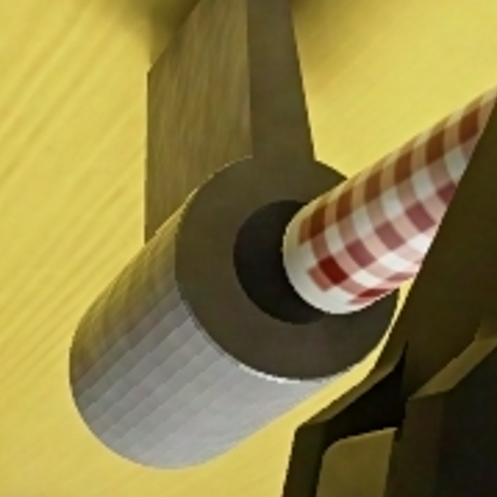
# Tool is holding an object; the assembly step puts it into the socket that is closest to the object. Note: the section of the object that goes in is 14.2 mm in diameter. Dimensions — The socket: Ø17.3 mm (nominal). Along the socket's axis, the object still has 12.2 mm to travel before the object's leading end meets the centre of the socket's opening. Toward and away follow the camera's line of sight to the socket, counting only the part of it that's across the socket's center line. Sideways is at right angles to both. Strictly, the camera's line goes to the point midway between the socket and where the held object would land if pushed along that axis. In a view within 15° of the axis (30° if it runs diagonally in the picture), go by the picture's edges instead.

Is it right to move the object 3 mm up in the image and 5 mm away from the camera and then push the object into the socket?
Not yet. Tilt the object's tail end 5° up in the image, pivoting on its leading end. Then make that move, and push it straight in.
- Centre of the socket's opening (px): (296, 260)
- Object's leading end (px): (327, 261)
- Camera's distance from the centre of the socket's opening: 15.1 cm
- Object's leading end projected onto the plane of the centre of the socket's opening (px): (284, 296)
